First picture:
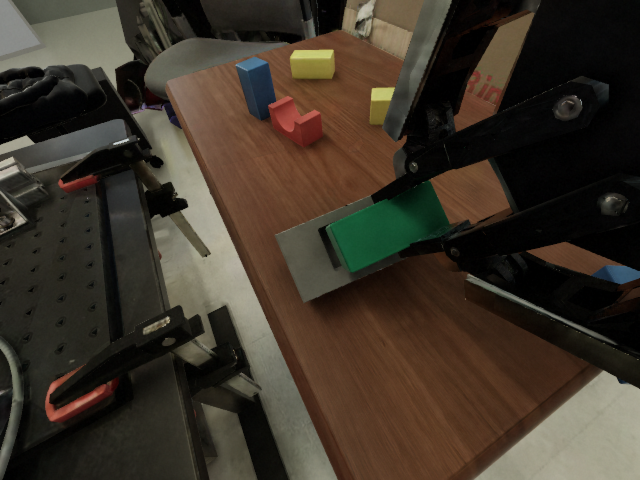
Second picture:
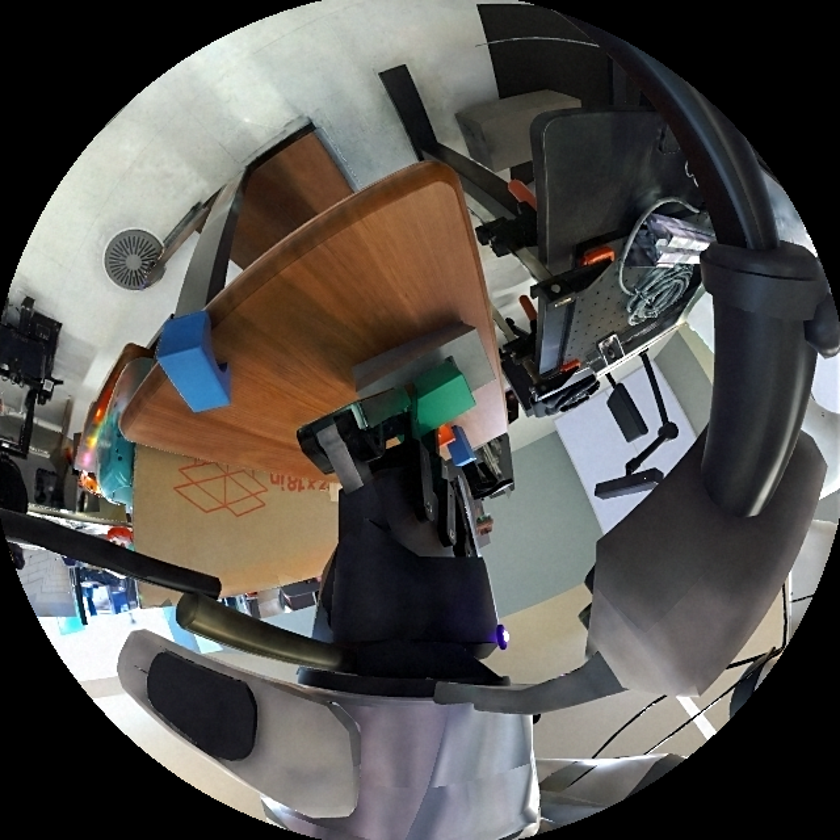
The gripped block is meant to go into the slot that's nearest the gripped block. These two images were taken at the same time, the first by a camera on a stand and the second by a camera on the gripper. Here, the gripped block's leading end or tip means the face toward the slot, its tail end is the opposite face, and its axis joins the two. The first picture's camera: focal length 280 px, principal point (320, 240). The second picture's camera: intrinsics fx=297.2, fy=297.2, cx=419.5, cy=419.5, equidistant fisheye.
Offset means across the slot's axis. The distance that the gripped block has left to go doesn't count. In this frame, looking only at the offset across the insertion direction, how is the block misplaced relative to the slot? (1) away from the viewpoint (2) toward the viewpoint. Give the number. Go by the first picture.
1

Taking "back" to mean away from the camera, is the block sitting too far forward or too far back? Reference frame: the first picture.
too far back

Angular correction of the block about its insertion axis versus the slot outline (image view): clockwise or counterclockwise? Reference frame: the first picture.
clockwise

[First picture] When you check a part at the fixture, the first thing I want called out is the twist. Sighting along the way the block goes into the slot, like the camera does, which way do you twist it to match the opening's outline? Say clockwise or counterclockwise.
clockwise

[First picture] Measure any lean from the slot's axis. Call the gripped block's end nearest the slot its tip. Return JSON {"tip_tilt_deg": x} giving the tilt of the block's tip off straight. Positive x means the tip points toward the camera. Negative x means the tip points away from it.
{"tip_tilt_deg": -2}

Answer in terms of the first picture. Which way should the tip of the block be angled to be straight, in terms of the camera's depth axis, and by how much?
Toward the camera, 2°

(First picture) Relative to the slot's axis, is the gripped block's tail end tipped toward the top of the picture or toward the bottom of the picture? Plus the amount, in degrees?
3° up

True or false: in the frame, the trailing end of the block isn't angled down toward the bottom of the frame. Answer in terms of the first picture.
True
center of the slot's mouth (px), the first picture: (369, 232)
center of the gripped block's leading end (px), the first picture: (376, 228)
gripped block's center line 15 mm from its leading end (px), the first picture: (383, 227)
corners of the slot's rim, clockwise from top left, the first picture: (317, 229), (404, 192), (420, 235), (335, 272)
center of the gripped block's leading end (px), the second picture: (421, 394)
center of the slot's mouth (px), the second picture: (424, 390)
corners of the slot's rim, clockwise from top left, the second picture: (380, 393), (451, 354), (466, 387), (398, 424)
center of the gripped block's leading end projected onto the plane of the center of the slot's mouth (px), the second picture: (420, 393)
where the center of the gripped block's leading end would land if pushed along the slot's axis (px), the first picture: (375, 228)
